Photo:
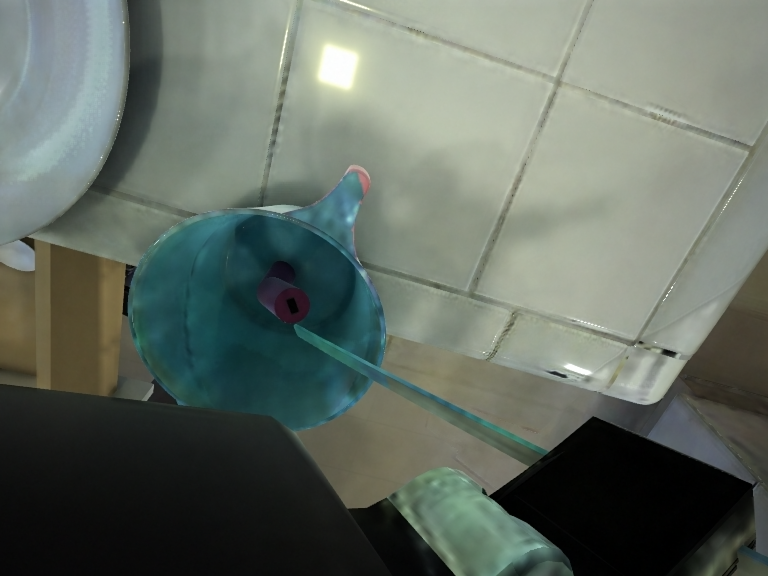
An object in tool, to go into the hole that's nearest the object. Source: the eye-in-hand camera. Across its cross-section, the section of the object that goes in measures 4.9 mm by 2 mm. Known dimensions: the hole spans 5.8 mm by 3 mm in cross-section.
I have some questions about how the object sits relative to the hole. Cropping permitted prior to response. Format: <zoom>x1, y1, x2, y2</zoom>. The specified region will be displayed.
<zoom>250, 270, 350, 370</zoom>
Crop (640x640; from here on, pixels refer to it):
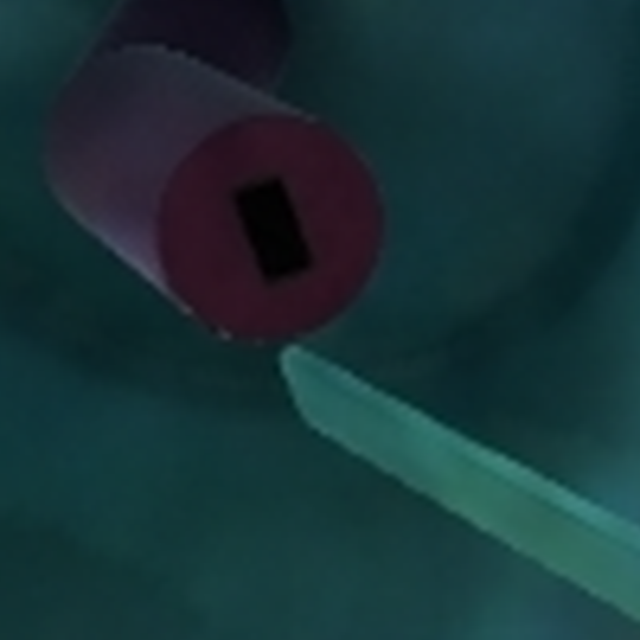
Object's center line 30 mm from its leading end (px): (523, 497)
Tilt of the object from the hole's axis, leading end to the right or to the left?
Left
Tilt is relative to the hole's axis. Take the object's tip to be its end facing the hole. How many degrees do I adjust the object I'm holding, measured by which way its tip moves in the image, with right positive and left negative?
6°
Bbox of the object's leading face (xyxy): [276, 343, 320, 422]
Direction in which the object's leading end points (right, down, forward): [-0.53, -0.11, 0.84]
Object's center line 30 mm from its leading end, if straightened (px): (463, 516)
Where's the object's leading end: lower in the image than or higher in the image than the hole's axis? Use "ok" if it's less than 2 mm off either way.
Lower
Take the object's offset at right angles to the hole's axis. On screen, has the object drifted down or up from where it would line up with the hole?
Down
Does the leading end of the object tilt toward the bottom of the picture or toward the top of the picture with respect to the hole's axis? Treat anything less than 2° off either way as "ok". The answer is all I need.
ok
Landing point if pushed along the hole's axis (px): (264, 354)
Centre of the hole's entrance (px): (273, 229)
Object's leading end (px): (298, 382)
